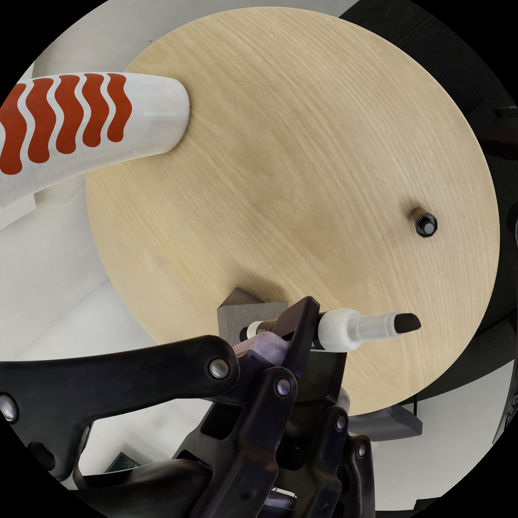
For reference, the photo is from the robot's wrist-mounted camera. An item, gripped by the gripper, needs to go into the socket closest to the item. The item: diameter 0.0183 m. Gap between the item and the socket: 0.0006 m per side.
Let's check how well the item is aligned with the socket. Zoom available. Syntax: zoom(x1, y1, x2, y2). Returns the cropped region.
zoom(200, 280, 300, 380)
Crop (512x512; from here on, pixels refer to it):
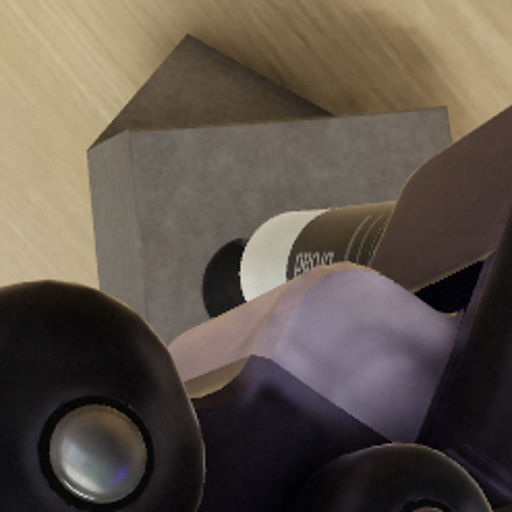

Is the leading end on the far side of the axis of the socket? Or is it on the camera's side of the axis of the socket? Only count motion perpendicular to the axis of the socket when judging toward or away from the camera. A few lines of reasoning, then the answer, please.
Leading end at (299, 273), socket at (254, 288)
Gap along the axis ≈ 38.4 mm
Pushed straight in, it lands at (220, 271)
Its miss has a component of 34.5 px towards the camera
Scale that way ≈ 5.37 px/mm
Offset = 34.5 / 5.37 = 6.4 mm
Answer: Camera's side

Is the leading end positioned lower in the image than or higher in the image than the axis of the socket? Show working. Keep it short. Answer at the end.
Leading end at (299, 273), socket at (254, 288)
Gap along the axis ≈ 38.4 mm
Pushed straight in, it lands at (220, 271)
Its miss has a component of 15.7 px up in the image
Scale that way ≈ 5.52 px/mm
Offset = 15.7 / 5.52 = 2.8 mm
Answer: Higher
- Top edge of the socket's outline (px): (257, 235)
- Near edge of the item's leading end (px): (238, 270)
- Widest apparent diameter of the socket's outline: 106 px
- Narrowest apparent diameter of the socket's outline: 102 px
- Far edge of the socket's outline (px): (305, 291)
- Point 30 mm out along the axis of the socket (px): (318, 293)
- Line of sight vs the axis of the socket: 19°
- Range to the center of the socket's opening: 19.3 cm
